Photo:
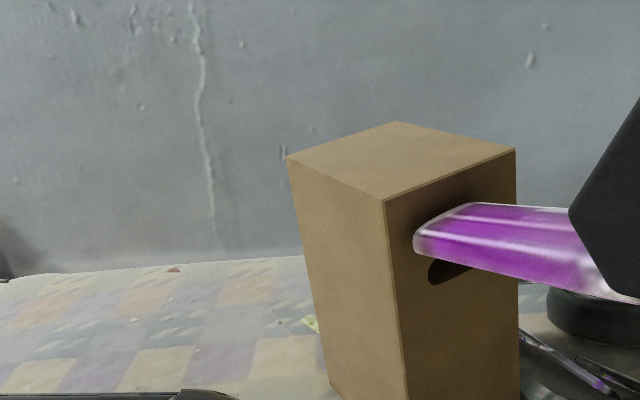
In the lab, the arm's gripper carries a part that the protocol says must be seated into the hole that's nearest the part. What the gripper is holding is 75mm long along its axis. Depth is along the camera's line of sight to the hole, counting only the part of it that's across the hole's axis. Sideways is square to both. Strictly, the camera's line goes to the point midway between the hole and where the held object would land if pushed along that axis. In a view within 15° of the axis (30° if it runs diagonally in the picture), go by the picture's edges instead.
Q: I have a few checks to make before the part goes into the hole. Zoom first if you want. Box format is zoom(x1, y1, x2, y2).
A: zoom(230, 20, 610, 400)
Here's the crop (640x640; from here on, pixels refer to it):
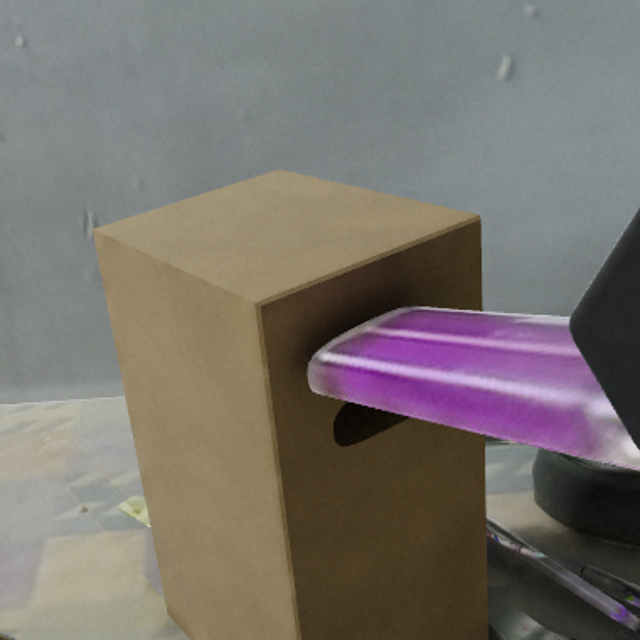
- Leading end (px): (365, 348)
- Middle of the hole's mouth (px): (393, 400)
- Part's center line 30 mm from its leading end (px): (541, 372)
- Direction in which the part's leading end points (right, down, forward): [-0.47, -0.05, 0.88]
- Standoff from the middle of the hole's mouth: 3.7 mm
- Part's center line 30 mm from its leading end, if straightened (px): (540, 426)
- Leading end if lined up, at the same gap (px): (410, 409)
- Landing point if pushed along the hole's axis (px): (348, 340)
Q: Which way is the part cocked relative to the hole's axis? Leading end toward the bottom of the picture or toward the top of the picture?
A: Down
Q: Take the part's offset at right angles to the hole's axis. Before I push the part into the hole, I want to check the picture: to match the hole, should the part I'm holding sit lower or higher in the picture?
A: lower
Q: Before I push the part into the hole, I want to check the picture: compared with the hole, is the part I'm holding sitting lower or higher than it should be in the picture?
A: higher
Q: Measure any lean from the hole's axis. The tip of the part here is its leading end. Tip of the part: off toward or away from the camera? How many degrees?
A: Away, 7°
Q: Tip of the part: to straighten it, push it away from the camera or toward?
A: Toward
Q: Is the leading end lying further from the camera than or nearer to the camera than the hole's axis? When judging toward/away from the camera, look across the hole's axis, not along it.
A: Nearer
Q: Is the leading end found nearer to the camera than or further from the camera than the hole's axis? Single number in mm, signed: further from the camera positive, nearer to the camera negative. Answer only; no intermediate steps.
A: -14.9
